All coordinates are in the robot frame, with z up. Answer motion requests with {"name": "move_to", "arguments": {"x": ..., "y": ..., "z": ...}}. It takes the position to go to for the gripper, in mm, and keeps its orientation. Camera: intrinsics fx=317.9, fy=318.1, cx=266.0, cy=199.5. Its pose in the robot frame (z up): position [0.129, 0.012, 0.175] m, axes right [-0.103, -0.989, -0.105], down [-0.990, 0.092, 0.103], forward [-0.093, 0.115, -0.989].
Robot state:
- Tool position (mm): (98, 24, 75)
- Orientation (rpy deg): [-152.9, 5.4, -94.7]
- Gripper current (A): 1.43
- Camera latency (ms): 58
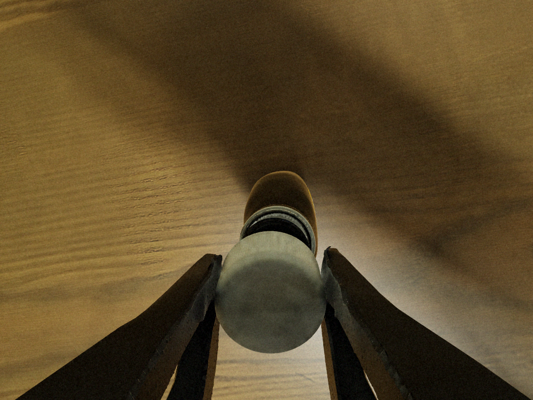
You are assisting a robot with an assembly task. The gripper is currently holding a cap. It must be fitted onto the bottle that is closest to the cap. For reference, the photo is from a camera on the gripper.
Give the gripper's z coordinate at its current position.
75
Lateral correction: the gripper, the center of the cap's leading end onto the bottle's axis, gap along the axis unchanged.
{"name": "move_to", "arguments": {"x": 102, "y": 24, "z": 75}}
